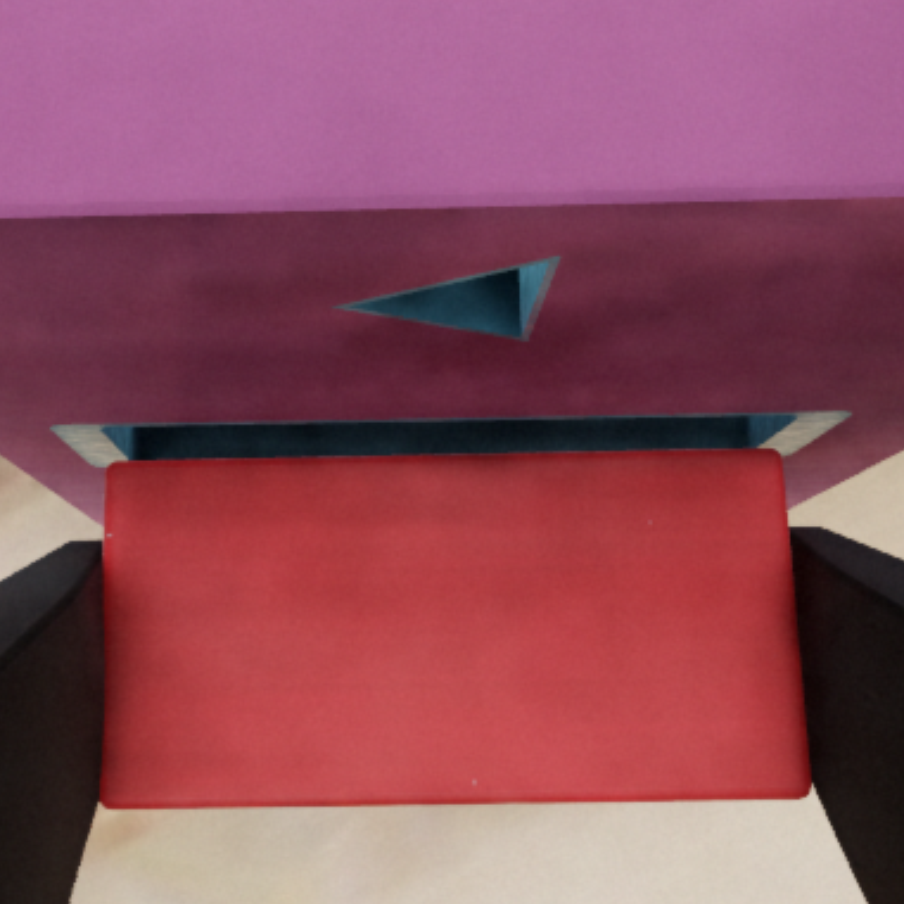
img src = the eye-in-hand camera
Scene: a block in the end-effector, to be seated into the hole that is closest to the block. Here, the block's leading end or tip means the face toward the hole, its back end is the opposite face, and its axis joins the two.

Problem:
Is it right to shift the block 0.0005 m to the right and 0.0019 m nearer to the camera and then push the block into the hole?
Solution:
Yes. It's already straight, so go ahead.
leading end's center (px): (436, 468)
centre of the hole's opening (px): (441, 441)
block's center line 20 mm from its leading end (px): (443, 681)
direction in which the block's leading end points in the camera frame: [-0.02, -0.98, 0.19]
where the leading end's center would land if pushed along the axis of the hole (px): (436, 446)
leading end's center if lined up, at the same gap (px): (442, 464)
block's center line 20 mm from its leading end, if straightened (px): (442, 681)
